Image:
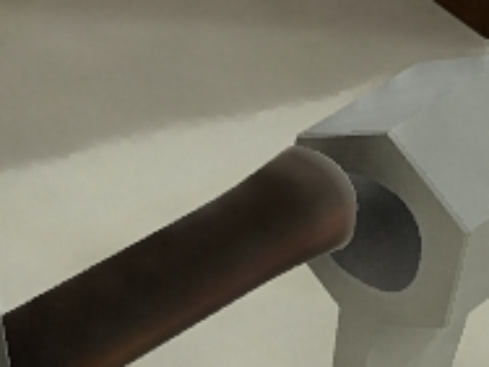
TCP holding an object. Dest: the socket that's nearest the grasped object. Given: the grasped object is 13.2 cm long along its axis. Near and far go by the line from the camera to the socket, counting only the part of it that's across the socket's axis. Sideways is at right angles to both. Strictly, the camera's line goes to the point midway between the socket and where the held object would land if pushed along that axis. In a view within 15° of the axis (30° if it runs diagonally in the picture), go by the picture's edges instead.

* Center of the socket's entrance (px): [368, 232]
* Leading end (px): [323, 192]
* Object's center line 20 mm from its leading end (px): [185, 271]
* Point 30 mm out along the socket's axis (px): [179, 358]
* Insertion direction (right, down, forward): [0.72, -0.44, 0.54]
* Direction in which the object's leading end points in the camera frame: [0.76, -0.43, 0.48]
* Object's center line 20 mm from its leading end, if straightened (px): [194, 273]
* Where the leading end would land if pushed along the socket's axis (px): [354, 172]

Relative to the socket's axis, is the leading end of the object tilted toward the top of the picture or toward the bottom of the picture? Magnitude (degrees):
Down, 2°

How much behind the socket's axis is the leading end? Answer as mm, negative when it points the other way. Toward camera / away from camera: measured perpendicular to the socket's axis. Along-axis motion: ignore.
-3.4

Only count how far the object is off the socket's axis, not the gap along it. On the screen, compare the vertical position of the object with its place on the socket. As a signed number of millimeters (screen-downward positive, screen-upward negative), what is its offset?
-6.2 mm

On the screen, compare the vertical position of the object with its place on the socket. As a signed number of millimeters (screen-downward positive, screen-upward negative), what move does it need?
+6.2 mm

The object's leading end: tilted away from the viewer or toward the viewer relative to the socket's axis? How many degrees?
Toward, 3°

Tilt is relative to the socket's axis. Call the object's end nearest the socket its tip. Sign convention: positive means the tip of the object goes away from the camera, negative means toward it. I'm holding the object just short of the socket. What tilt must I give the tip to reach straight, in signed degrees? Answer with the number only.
3
